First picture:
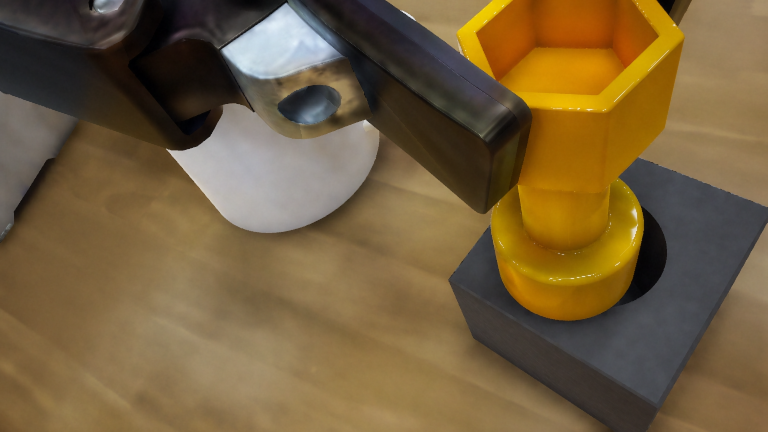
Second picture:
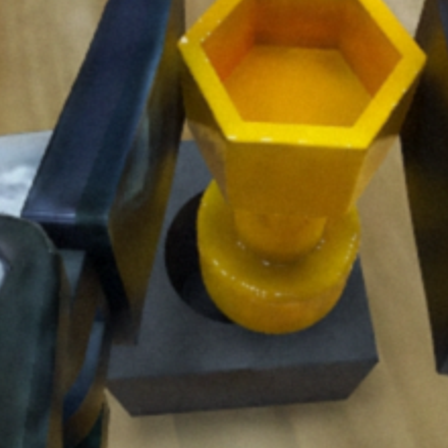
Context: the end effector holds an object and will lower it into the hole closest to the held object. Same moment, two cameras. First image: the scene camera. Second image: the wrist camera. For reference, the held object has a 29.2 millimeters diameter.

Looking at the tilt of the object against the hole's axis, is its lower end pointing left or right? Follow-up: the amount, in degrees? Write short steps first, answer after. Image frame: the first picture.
Lower end at [564, 261]
50 mm back along its center line: [561, 117]
If it were straight, that would be at [559, 117]
The difference has a component of 2.3 px right
At about 6.8 px/mm, that's 2.3 / 6.8 = 0.3 mm
Its back end leans asin(0.3 / 50) = 0° that way
Final answer: 0°
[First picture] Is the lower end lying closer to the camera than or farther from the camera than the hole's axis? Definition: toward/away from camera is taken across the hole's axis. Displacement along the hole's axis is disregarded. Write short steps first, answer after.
The first picture: lower end at [564, 261], hole at [593, 246]
The second picture: lower end at [273, 261], hole at [238, 249]
Let g be the gap along the axis, d the offset away from the first picture's camera, and s the offset to the right in the first picture
s ≈ -6.2 mm
In the first picture it looks -4.0 mm out along the axis: 0.47 g + 0.88 d + 0.04 s = -4.0
In the second picture it looks -2.3 mm out along the axis: 0.36 g - 0.53 d + 0.77 s = -2.3
Solving: g = 0.3 mm, d = -4.4 mm
Final answer: Closer
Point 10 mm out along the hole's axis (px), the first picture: [594, 224]
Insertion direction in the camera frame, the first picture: [0.27, 0.51, 0.82]
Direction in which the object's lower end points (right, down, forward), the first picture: [0.27, 0.51, 0.82]
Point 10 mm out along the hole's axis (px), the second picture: [238, 229]
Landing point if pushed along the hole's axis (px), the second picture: [273, 262]
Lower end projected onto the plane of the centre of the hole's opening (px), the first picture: [564, 262]
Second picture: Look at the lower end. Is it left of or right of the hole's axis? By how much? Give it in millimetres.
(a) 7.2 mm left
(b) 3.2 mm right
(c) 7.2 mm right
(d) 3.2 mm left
c
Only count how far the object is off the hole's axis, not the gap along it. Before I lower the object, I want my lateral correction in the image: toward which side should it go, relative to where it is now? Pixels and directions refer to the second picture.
The left.
